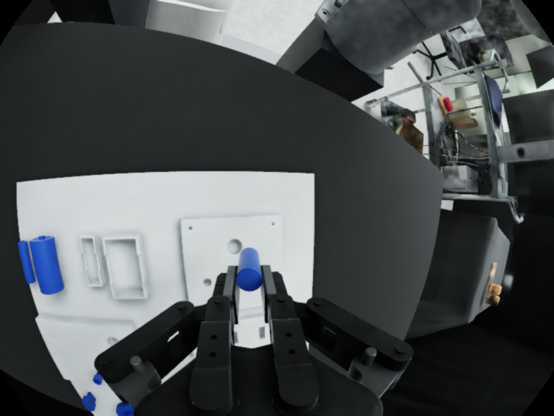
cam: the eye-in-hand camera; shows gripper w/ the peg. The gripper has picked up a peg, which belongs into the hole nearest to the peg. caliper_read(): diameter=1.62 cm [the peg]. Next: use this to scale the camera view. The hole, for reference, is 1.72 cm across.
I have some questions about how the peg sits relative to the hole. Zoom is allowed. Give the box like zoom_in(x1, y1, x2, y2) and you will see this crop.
zoom_in(180, 210, 290, 320)
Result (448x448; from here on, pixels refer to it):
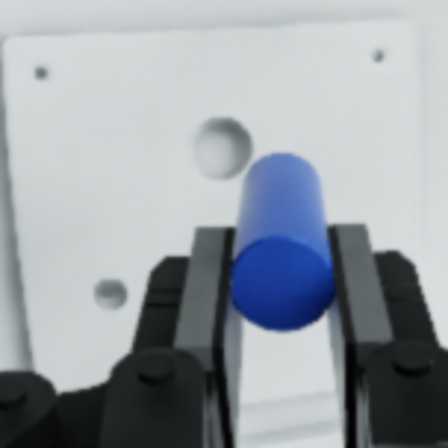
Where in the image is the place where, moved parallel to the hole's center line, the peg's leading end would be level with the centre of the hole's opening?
(225, 131)
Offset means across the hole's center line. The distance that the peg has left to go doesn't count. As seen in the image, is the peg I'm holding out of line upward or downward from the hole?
upward
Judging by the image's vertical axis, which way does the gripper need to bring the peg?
Down
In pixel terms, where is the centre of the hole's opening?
(220, 149)
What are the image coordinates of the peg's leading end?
(281, 190)
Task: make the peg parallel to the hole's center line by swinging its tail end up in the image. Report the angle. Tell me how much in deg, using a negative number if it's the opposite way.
1
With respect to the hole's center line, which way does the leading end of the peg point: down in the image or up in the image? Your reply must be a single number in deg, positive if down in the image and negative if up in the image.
-1
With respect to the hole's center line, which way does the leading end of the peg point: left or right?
right
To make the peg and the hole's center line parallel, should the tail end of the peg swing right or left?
right
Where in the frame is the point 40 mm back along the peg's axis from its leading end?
(281, 263)
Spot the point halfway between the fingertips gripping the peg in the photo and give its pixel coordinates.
(283, 294)
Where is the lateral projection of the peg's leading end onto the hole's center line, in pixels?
(276, 213)
